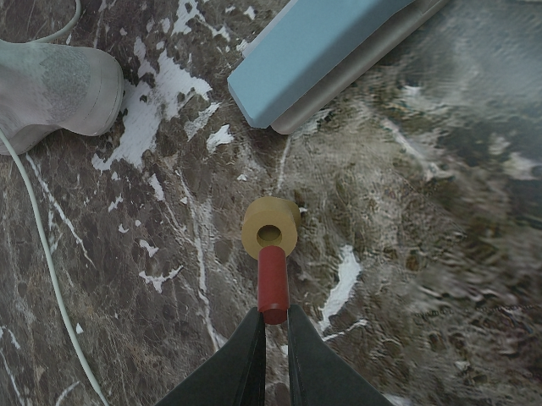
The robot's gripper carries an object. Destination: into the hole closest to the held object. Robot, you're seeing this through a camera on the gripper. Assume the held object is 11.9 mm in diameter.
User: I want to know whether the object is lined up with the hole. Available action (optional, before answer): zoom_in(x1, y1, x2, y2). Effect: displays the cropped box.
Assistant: zoom_in(190, 200, 340, 350)
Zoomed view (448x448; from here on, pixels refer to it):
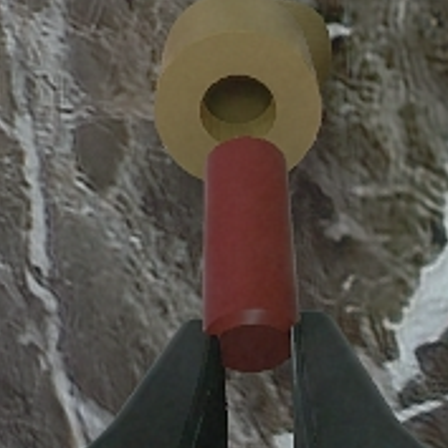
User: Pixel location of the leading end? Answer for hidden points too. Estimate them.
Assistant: [245, 161]
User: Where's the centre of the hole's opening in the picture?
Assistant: [238, 111]
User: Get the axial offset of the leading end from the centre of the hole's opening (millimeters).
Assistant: 22 mm
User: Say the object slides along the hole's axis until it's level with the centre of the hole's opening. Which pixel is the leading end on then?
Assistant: [242, 109]
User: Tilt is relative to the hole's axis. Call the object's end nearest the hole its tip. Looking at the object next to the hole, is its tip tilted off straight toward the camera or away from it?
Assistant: Its tip is tilted off toward the camera.
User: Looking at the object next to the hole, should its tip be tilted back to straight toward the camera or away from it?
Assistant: Its tip should be tilted back away from the camera.
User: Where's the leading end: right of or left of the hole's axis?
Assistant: right
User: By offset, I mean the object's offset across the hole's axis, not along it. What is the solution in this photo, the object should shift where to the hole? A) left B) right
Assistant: A
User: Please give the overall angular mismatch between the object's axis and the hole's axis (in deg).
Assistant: 21 deg
